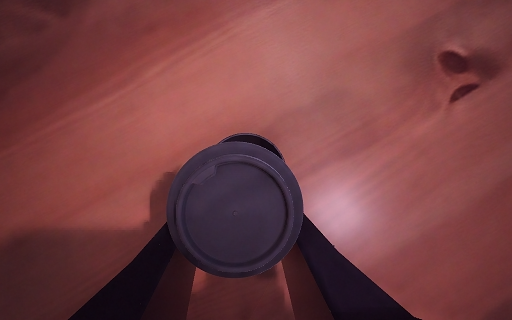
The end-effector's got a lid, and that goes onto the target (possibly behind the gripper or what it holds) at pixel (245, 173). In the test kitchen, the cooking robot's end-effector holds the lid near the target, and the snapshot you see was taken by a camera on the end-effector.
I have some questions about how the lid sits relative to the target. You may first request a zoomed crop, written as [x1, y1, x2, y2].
[120, 60, 380, 320]
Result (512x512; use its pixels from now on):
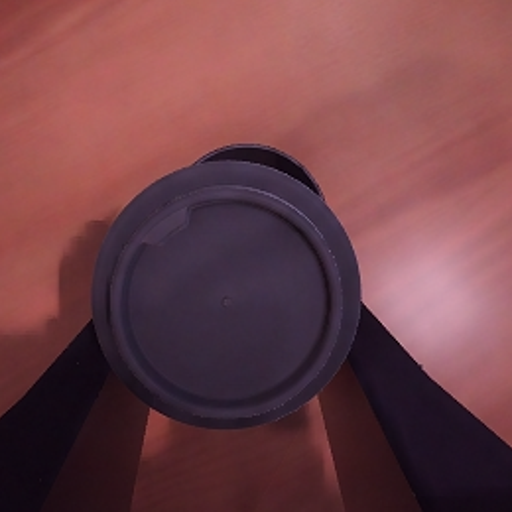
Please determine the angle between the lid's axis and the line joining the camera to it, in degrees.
10.9
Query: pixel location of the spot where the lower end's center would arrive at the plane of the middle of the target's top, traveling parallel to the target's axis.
x=230, y=292
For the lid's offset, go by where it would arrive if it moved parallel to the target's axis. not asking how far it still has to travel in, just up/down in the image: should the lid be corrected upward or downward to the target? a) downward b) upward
b
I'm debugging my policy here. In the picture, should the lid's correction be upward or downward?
Upward
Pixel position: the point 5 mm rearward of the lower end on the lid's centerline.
x=227, y=300
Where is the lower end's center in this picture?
x=228, y=292
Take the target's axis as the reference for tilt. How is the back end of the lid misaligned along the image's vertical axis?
Tilted down
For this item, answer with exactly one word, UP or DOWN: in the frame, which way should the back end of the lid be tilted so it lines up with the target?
UP
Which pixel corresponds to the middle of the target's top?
x=247, y=223
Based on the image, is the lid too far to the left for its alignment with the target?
Yes
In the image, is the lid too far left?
Yes
